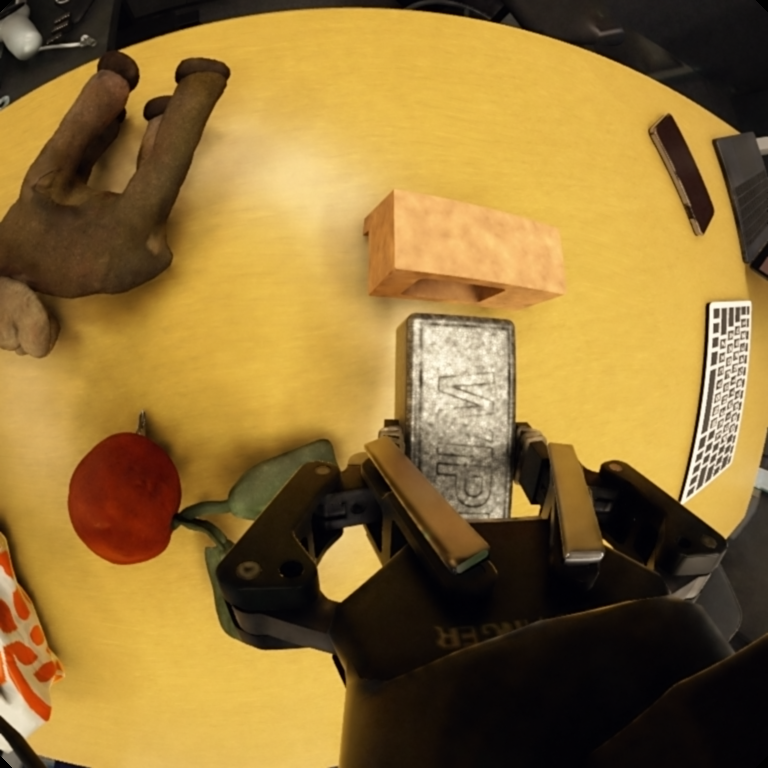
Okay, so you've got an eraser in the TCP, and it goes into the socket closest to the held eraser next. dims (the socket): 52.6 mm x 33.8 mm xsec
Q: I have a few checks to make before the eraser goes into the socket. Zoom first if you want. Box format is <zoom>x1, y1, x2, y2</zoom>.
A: <zoom>210, 150, 600, 540</zoom>
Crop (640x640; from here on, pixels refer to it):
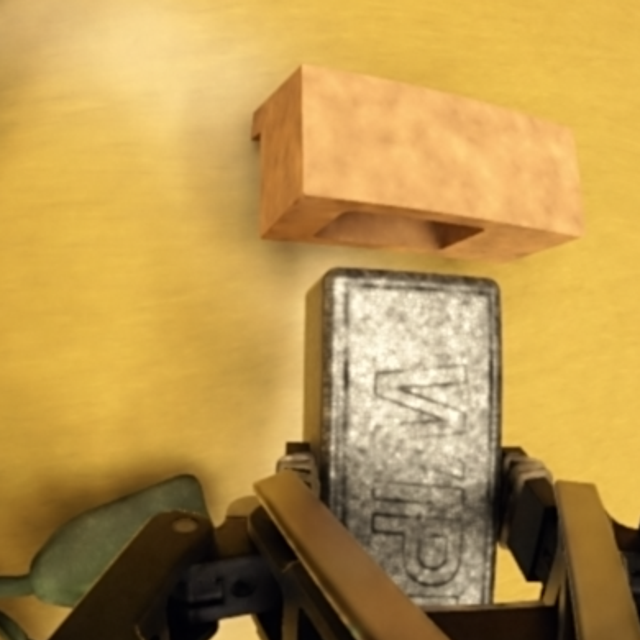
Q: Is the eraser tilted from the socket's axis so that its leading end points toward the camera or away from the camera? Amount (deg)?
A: 0 degrees
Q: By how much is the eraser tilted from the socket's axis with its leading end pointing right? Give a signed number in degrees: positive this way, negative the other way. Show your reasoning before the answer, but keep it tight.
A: Leading end at (400, 280)
50 mm back along its center line: (400, 459)
If it were straight, that would be at (401, 459)
The difference has a component of 1.9 px left
At about 3.59 px/mm, that's 1.9 / 3.59 = 0.5 mm
Its back end leans asin(0.5 / 50) = 1° that way, so its leading end points right
So: 1
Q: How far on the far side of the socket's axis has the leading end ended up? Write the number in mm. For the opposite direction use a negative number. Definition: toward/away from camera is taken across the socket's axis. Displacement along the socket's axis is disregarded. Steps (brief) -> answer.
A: Leading end at (400, 280), socket at (398, 232)
Gap along the axis ≈ 23.5 mm
Pushed straight in, it lands at (397, 201)
Its miss has a component of 30.9 px toward the camera
Scale that way ≈ 0.94 px/mm
Offset = 30.9 / 0.94 = 32.9 mm
So: -32.9
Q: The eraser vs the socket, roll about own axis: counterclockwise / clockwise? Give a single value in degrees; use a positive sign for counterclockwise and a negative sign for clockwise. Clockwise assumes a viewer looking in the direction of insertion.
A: 8
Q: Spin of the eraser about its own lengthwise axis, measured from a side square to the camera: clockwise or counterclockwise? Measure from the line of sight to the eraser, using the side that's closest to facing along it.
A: Clockwise
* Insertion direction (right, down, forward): [0.00, -1.00, 0.03]
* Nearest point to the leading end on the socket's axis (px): (400, 299)
